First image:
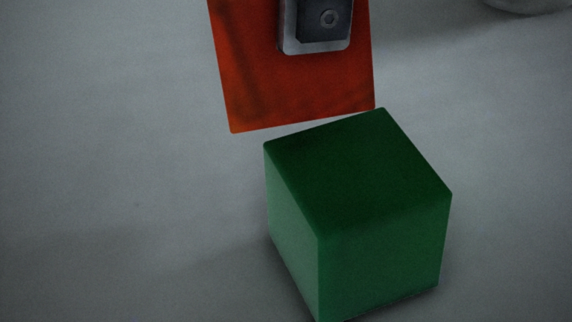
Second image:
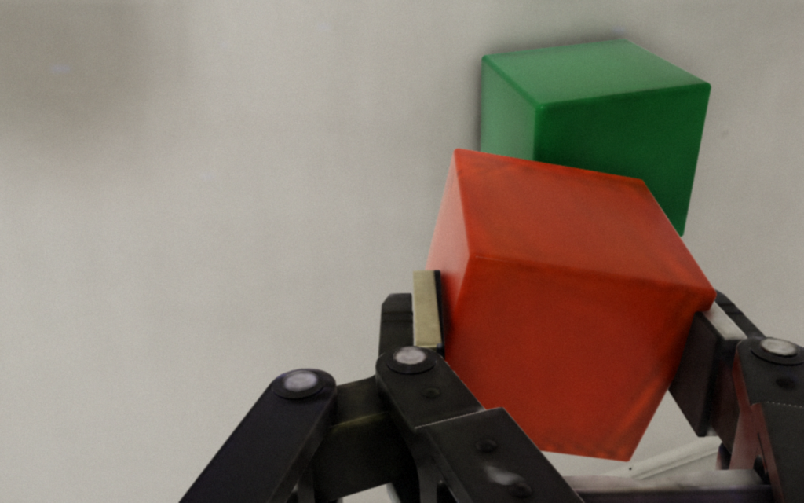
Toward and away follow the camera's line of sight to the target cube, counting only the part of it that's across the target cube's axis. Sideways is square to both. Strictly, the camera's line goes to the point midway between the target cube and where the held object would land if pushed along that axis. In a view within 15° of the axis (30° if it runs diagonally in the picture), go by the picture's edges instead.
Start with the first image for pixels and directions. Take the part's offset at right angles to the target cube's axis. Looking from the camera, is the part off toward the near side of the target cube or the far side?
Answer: Far side

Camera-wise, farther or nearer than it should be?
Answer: Farther

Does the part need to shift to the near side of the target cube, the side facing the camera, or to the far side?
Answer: near

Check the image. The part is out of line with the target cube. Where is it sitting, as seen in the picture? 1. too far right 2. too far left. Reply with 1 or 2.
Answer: 2

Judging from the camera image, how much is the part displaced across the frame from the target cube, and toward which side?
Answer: 21 mm toward the left

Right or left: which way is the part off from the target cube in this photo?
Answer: It's off to the left.

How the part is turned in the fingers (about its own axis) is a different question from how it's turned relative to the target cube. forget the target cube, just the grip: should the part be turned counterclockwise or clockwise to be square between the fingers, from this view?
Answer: counterclockwise

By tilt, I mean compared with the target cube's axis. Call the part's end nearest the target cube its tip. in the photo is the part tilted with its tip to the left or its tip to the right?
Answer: right

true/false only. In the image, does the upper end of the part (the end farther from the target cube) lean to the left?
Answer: true

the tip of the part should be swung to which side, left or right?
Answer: left

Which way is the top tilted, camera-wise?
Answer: Away from the camera.

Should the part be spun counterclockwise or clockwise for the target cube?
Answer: Counterclockwise

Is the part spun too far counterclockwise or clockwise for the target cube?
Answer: Clockwise

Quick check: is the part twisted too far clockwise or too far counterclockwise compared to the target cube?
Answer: clockwise
